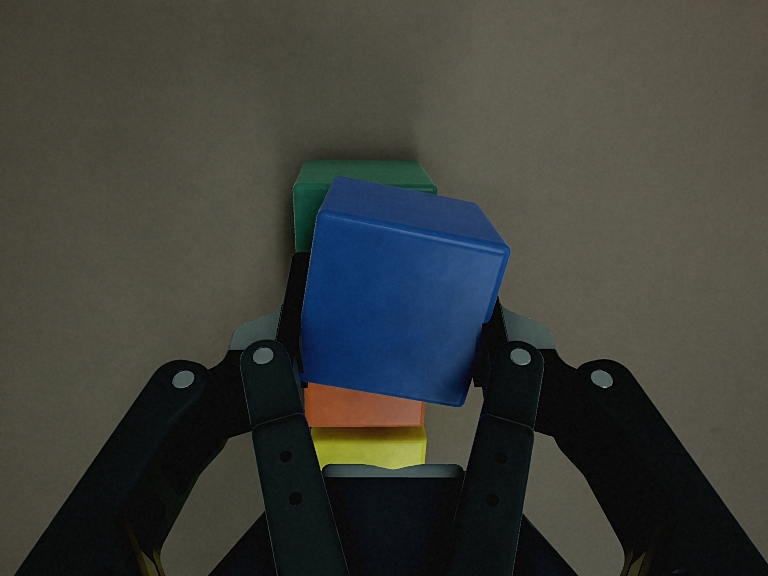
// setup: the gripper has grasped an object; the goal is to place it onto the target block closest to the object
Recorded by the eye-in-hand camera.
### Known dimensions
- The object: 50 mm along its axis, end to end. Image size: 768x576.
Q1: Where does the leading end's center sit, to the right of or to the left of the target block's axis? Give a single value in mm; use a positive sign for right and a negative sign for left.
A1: +9

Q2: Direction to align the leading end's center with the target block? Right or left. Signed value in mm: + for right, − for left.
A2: -9

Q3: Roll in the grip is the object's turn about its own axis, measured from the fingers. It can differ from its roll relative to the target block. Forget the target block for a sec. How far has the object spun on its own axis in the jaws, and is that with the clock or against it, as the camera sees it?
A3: 11 degrees with the clock

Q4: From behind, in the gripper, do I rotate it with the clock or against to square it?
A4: against

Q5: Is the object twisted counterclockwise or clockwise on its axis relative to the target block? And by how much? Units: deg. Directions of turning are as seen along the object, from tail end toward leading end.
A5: 10 deg clockwise

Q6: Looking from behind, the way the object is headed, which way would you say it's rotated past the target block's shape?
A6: Clockwise.

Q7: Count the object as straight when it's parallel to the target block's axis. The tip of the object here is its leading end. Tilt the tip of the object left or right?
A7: Left

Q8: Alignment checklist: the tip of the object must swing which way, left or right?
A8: left

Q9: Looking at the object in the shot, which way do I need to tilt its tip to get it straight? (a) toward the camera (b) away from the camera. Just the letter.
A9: a

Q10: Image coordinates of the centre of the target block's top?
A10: [365, 254]

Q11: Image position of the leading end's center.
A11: [392, 257]

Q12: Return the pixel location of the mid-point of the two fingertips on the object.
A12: [390, 265]

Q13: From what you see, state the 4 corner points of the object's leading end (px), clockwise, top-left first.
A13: [334, 173], [479, 202], [444, 331], [312, 307]

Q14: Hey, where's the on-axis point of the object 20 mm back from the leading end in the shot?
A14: [394, 277]

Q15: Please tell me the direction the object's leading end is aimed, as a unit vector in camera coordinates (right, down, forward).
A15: [0.00, -0.38, 0.92]

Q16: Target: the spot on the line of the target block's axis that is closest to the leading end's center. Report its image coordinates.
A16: [365, 258]

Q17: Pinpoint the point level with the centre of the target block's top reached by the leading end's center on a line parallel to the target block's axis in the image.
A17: [392, 253]
